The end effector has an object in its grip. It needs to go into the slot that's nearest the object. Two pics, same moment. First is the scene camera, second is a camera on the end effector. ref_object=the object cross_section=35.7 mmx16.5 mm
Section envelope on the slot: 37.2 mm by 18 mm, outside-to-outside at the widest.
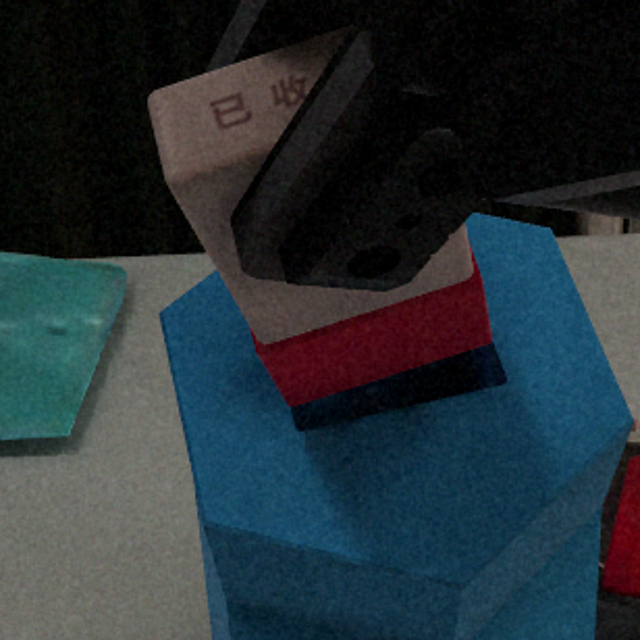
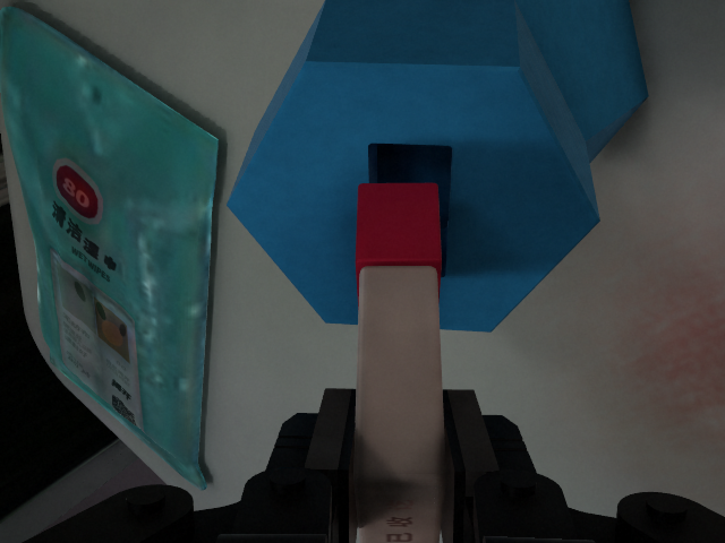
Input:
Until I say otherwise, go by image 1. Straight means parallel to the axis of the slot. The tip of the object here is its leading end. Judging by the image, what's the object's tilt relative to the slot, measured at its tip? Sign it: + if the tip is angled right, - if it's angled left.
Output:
9°
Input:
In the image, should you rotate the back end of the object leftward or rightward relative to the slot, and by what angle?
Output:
Rightward, 9°
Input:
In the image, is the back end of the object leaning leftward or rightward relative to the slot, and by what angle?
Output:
Leftward, 9°
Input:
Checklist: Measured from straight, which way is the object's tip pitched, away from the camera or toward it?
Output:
The tip is pitched 7° away from the camera.
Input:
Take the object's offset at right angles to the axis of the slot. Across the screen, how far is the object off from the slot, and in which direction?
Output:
2.1 mm to the left
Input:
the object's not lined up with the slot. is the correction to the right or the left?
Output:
to the right
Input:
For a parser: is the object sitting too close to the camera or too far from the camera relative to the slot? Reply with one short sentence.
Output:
It is too far from the camera.
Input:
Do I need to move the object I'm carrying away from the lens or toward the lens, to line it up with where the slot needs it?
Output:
I need to move it toward the lens.
